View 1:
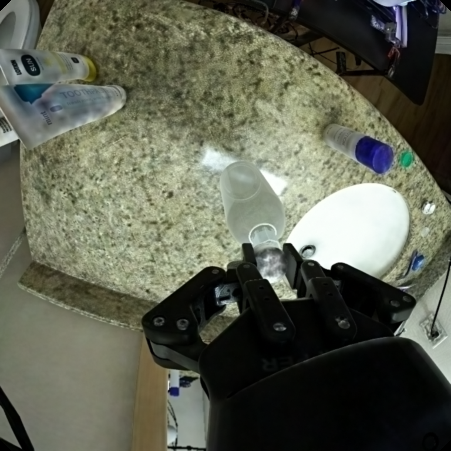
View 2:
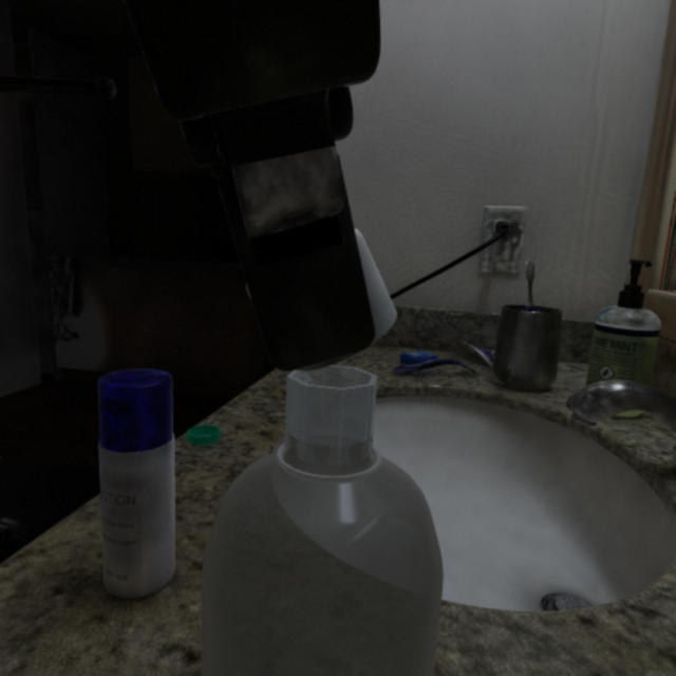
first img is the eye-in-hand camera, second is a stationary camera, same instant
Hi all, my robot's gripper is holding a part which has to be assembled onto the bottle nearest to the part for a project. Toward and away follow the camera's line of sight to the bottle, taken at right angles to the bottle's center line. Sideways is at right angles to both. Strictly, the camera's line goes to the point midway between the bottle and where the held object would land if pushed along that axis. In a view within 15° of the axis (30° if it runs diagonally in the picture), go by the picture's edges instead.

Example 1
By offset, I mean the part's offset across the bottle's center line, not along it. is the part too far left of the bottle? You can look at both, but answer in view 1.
yes
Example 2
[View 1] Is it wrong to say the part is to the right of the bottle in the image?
Yes
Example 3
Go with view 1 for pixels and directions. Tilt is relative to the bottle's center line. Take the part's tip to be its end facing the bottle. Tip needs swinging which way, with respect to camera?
Toward the camera.
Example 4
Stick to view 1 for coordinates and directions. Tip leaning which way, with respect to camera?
Away from the camera.
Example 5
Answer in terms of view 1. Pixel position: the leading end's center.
[265, 259]
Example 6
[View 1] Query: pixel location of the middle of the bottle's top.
[268, 249]
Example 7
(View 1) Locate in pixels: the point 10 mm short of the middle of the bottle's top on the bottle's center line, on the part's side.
[271, 257]
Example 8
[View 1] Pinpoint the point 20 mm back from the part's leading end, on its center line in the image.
[270, 265]
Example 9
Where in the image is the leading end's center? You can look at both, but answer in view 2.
[341, 335]
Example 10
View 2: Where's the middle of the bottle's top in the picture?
[333, 375]
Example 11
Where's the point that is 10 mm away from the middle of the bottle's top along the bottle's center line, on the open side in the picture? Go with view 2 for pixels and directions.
[334, 336]
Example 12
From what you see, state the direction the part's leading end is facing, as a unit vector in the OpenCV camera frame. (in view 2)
[0.43, 0.84, 0.34]
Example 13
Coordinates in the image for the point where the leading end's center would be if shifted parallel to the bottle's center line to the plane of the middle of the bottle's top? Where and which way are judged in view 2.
[339, 381]
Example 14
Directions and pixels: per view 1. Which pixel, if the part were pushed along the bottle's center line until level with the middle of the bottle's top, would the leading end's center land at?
[262, 250]
